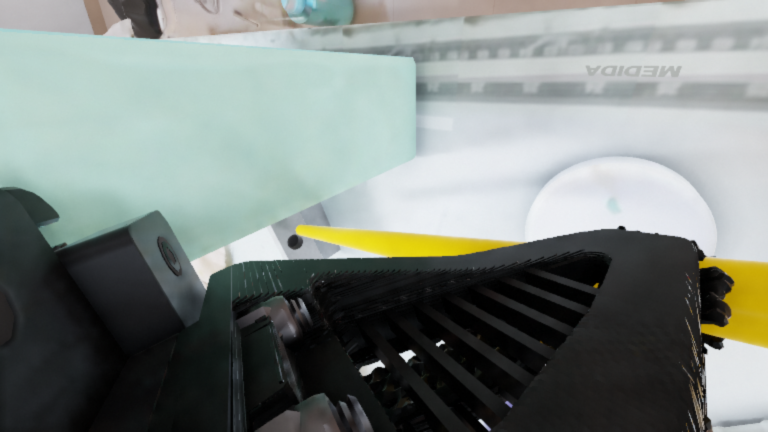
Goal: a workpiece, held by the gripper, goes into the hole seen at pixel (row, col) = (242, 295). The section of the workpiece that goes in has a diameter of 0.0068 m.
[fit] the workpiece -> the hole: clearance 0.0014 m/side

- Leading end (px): (300, 230)
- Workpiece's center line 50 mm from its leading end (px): (345, 237)
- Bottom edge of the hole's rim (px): (295, 249)
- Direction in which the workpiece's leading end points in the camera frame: [-0.61, -0.03, 0.79]
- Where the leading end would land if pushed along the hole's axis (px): (295, 228)
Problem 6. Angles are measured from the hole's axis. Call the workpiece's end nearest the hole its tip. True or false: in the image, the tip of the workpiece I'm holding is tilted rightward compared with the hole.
False
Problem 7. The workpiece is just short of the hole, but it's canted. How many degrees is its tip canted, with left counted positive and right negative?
+12°
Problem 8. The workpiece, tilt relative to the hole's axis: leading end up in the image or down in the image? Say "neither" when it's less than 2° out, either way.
neither
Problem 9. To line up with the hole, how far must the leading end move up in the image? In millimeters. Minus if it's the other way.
-9
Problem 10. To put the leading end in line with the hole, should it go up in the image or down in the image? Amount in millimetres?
Down, 9 mm
